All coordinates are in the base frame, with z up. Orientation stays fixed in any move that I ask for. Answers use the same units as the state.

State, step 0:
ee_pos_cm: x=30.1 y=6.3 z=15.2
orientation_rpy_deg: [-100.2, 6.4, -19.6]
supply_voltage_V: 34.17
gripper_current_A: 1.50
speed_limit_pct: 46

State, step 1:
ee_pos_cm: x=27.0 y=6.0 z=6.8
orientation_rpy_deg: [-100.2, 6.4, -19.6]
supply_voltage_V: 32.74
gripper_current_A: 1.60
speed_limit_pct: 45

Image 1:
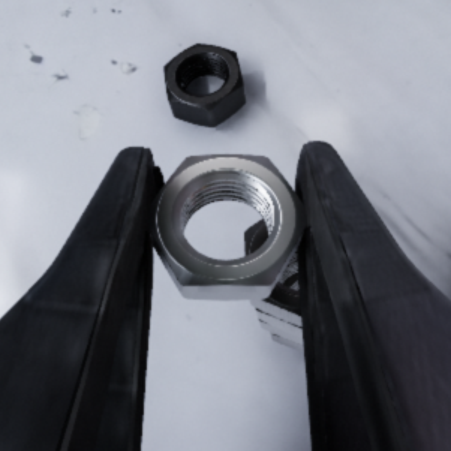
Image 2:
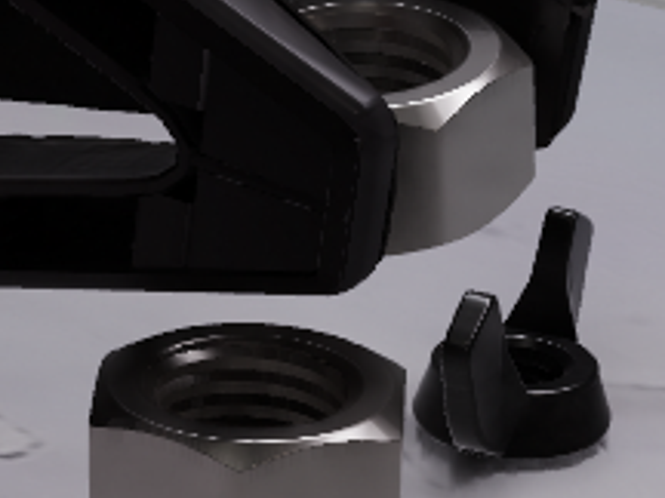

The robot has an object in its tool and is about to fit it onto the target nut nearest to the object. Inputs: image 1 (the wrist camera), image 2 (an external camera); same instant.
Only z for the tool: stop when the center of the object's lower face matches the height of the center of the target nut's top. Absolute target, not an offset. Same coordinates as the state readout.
x=27.0 y=6.0 z=5.7

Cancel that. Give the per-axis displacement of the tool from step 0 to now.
x=-3.1 y=-0.3 z=-8.4

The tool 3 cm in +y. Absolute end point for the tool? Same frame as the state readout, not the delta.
x=27.0 y=9.0 z=6.8

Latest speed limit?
45%
